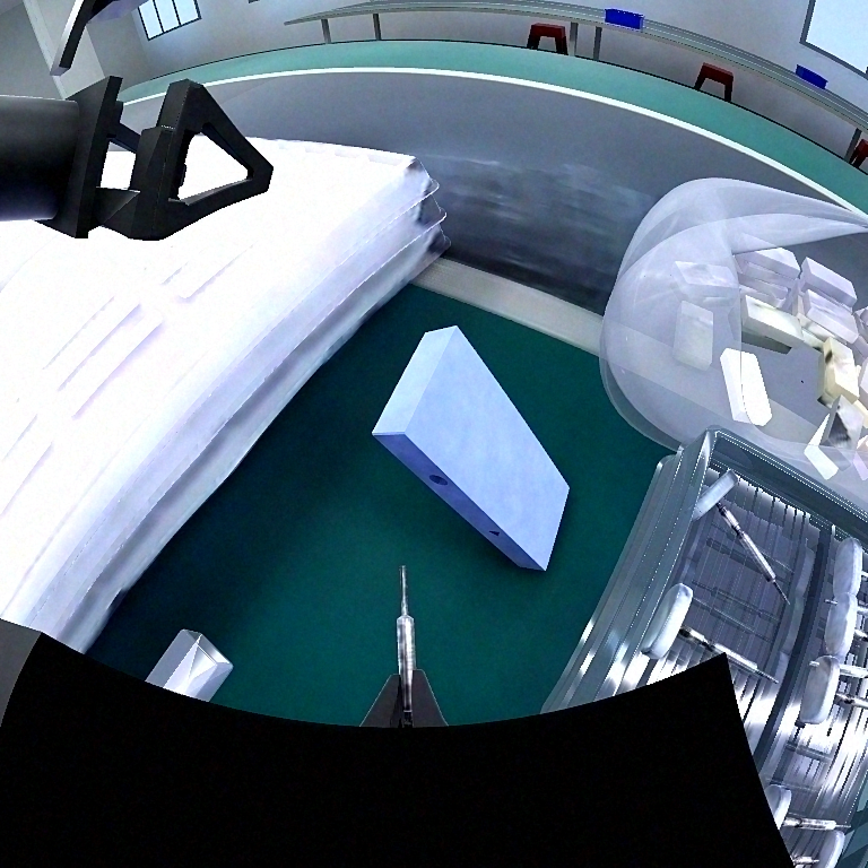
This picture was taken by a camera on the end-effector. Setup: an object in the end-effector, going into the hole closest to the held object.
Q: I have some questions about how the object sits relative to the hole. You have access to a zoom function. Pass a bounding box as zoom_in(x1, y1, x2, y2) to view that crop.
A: zoom_in(280, 410, 510, 640)
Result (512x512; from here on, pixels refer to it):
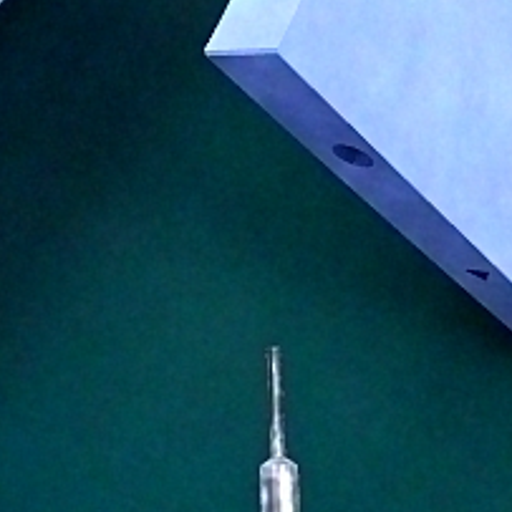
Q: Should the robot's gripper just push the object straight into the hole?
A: No. Swing the object's tail end 25° left, pivoting on its leading end. Then guide it straight in.
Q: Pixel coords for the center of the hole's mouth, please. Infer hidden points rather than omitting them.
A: (352, 156)
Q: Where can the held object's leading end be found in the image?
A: (273, 345)
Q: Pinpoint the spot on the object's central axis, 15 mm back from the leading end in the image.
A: (277, 440)
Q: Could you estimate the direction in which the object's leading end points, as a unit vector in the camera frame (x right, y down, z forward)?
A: [-0.06, -0.89, 0.46]
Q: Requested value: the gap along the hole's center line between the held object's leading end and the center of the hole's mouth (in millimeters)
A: 34.8 mm
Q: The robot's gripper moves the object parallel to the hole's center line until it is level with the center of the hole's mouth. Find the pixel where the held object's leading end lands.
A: (353, 156)
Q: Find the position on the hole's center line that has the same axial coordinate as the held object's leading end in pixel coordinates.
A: (272, 345)
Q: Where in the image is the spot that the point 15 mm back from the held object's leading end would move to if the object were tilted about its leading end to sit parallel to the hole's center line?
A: (236, 432)
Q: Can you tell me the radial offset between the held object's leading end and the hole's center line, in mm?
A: 0.2 mm
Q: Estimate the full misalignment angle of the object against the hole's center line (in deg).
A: 25°
